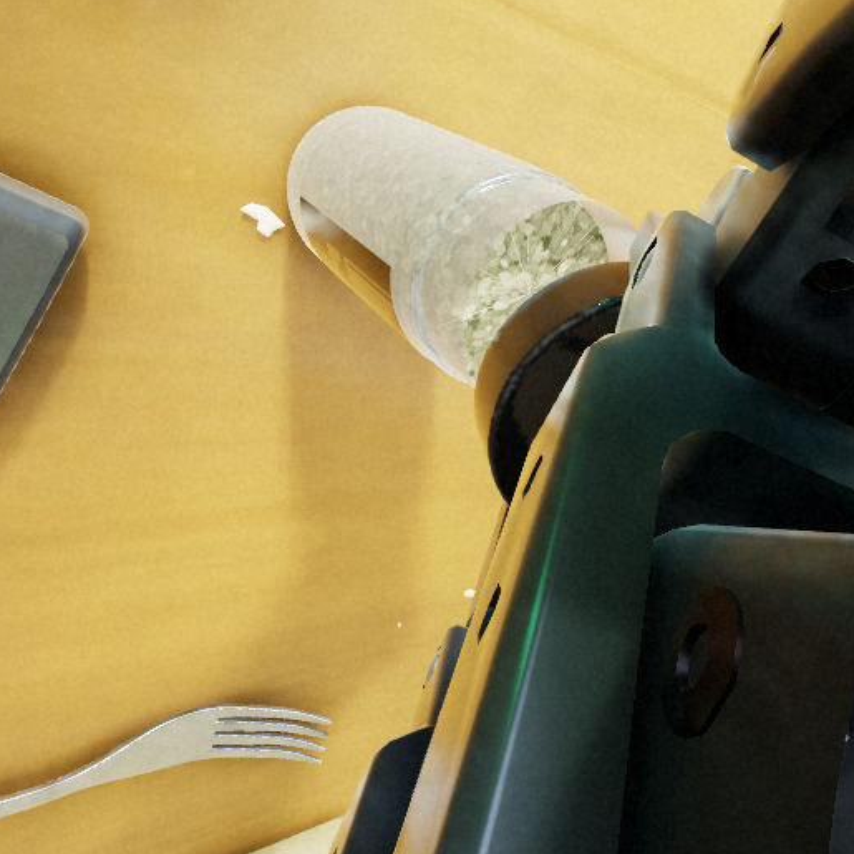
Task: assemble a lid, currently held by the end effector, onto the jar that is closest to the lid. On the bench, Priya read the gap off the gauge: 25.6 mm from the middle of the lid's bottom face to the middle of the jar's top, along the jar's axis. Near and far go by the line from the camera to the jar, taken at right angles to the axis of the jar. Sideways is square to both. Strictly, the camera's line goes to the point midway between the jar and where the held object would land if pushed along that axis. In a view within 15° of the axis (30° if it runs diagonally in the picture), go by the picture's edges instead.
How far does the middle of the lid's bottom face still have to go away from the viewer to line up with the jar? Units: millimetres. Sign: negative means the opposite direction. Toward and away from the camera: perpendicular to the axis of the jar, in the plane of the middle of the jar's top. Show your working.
Leading end at [610, 392], jar at [529, 293]
Gap along the axis ≈ 25.6 mm
Pushed straight on, it lands at [529, 334]
Its miss has a component of 21.6 px away from the viewer
Scale that way ≈ 4.24 px/mm
Offset = 21.6 / 4.24 = 5.1 mm
Answer: -5.1
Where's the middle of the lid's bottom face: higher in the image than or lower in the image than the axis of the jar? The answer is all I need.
Lower
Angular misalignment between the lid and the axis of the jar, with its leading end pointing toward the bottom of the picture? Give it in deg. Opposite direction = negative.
-12
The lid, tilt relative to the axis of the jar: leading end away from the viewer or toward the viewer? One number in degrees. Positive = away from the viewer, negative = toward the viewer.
14
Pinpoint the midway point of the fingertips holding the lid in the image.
[625, 384]
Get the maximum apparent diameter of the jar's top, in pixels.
201
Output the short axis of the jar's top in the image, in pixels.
162
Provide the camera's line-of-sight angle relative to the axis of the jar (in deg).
38
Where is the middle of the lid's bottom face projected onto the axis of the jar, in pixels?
[615, 347]
